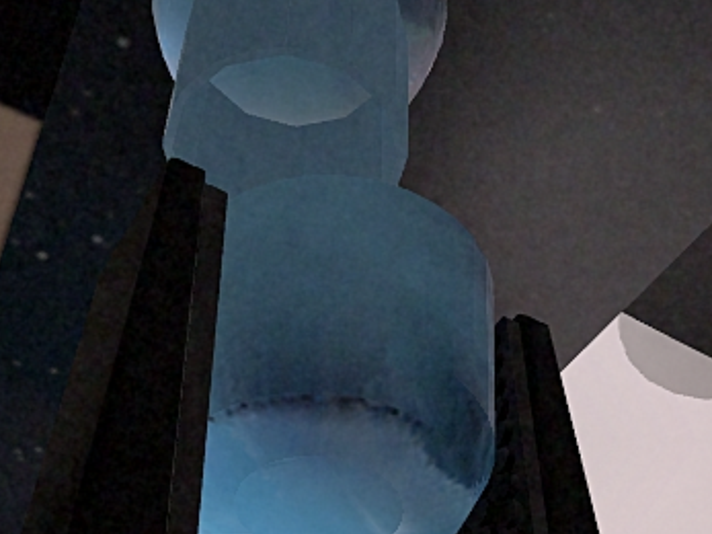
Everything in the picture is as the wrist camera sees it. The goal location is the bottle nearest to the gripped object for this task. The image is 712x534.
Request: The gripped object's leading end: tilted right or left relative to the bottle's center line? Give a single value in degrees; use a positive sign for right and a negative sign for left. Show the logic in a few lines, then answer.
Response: Leading end at x=335, y=295
30 mm back along its center line: x=320, y=490
If it were straight, that would be at x=325, y=474
The difference has a component of 3.8 px left
At about 9.25 px/mm, that's 3.8 / 9.25 = 0.4 mm
Its tail end leans asin(0.4 / 30) = 1° that way, so its leading end points right
Final answer: 1

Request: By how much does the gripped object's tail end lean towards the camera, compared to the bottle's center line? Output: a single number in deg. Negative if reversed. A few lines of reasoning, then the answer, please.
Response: Leading end at x=335, y=295
30 mm back along its center line: x=320, y=490
If it were straight, that would be at x=325, y=474
The difference has a component of 17.4 px away from the camera
At about 6.36 px/mm, that's 17.4 / 6.36 = 2.7 mm
Its tail end leans asin(2.7 / 30) = 5° that way, so its leading end points towards the camera
Final answer: -5

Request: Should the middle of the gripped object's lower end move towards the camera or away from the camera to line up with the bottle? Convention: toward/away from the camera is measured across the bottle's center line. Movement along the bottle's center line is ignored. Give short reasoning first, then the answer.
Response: Leading end at x=335, y=295, bottle at x=285, y=153
Gap along the axis ≈ 26.5 mm
Pushed straight on, it lands at x=341, y=169
Its miss has a component of 11.5 px away from the camera
Scale that way ≈ 6.11 px/mm
Offset = 11.5 / 6.11 = 1.9 mm
Final answer: Towards

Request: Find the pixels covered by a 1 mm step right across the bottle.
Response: 7.5

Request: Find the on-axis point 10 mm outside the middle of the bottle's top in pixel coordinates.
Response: x=280, y=197
